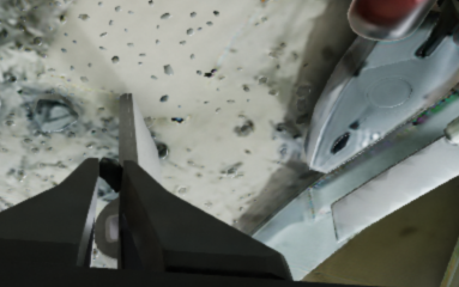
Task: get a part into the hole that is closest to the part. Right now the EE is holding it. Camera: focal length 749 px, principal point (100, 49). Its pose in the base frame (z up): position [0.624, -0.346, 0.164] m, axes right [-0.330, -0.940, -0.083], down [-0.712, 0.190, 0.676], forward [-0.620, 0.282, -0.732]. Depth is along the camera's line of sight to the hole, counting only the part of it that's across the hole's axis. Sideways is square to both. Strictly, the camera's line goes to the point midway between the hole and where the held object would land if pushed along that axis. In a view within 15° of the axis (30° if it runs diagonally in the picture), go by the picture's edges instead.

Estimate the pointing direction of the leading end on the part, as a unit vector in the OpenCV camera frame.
[0.37, 0.73, 0.58]
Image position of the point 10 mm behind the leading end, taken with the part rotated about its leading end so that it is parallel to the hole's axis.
(107, 166)
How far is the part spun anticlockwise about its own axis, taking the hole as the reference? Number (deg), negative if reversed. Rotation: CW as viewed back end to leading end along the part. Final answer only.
-3
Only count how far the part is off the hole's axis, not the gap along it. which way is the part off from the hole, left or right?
right
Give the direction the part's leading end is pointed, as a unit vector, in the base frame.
[-1.00, -0.04, 0.04]
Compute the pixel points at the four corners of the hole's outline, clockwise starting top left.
(109, 218), (150, 209), (152, 231), (110, 240)
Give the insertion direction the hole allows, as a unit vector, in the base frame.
[-1.00, 0.00, 0.00]
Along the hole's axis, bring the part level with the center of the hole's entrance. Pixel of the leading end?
(136, 221)
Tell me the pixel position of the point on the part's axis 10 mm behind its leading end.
(105, 165)
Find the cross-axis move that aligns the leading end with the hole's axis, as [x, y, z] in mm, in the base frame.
[0.0, 1.6, 0.8]
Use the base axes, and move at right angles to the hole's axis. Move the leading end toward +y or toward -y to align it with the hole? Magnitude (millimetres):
+y, 2 mm
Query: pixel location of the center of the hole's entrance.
(130, 224)
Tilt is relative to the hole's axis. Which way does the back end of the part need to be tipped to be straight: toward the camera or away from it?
The back end needs to be tipped toward the camera.
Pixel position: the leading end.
(120, 190)
